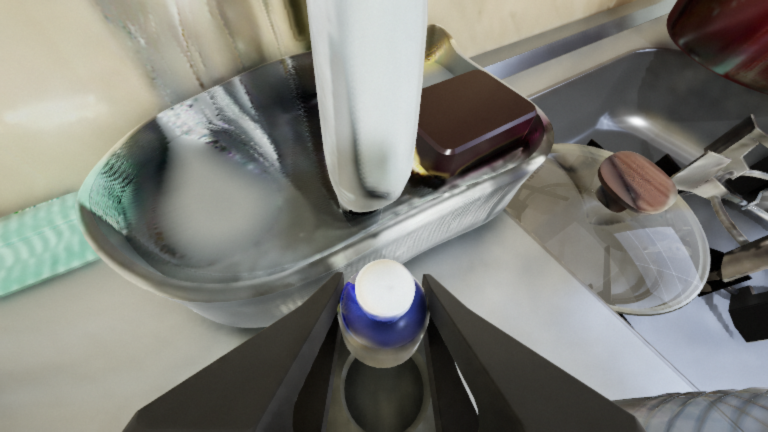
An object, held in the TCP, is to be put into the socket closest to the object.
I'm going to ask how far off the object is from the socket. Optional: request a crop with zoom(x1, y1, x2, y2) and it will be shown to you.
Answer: zoom(280, 152, 560, 432)
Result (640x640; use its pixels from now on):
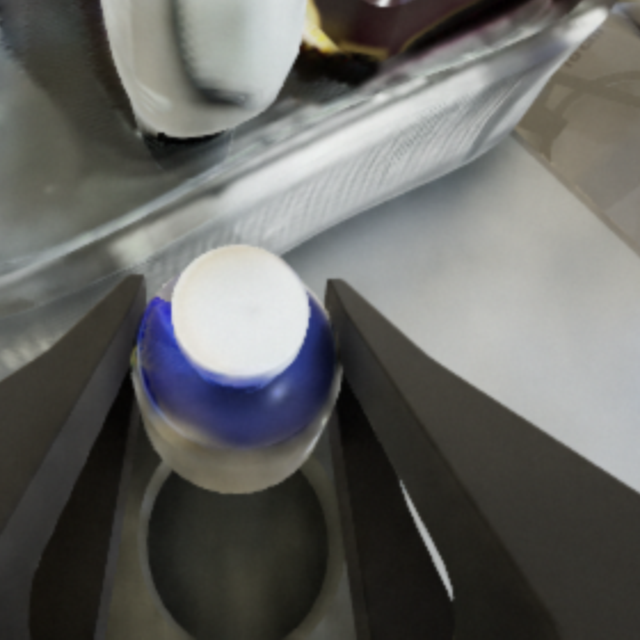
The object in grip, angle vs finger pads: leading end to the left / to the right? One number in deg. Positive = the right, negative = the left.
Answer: -0.9
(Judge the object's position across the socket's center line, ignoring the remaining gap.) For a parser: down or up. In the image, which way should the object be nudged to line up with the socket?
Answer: down
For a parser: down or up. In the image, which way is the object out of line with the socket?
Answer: up
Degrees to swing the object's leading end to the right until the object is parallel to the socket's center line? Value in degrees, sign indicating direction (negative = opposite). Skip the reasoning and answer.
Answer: 0.7
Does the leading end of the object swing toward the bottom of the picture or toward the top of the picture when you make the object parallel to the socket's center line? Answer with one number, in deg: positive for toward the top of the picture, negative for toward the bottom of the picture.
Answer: 4.5
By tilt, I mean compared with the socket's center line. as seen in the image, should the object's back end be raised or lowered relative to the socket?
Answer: it should be lowered.
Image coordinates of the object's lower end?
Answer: (233, 389)
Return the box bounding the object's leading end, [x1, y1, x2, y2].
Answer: [140, 302, 326, 493]
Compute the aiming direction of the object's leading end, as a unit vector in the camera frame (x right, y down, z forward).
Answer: [-0.05, 0.62, 0.78]
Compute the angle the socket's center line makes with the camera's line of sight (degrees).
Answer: 4.3°
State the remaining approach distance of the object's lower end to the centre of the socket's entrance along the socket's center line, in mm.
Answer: Hard to tell when looking along the axis: probably 9 to 24 mm. A side view would help.
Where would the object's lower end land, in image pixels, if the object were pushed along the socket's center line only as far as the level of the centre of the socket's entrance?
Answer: (230, 414)
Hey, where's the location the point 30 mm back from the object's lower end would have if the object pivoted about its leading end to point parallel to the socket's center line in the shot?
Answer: (240, 333)
